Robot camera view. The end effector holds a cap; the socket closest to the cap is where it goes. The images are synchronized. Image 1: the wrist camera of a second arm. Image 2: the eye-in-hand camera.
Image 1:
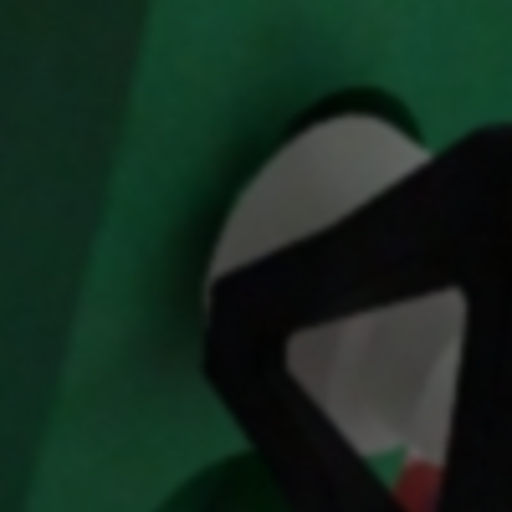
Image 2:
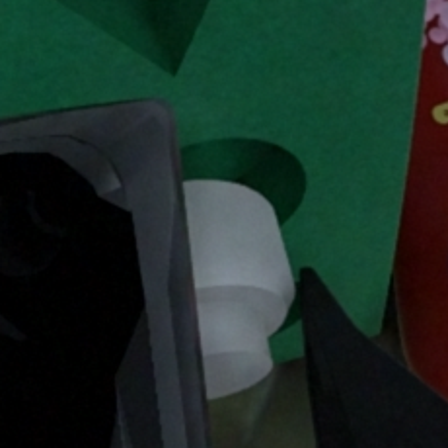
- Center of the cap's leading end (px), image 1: (314, 256)
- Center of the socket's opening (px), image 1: (324, 226)
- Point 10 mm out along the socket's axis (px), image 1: (370, 260)
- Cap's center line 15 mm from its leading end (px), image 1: (385, 311)
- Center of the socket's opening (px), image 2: (211, 205)
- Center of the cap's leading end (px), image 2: (180, 242)
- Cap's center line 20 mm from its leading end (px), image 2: (198, 321)
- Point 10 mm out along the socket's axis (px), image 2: (221, 241)
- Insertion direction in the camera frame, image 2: [-0.19, -0.83, 0.52]
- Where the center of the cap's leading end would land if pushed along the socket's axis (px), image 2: (175, 218)
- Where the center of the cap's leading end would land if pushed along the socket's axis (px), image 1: (284, 234)
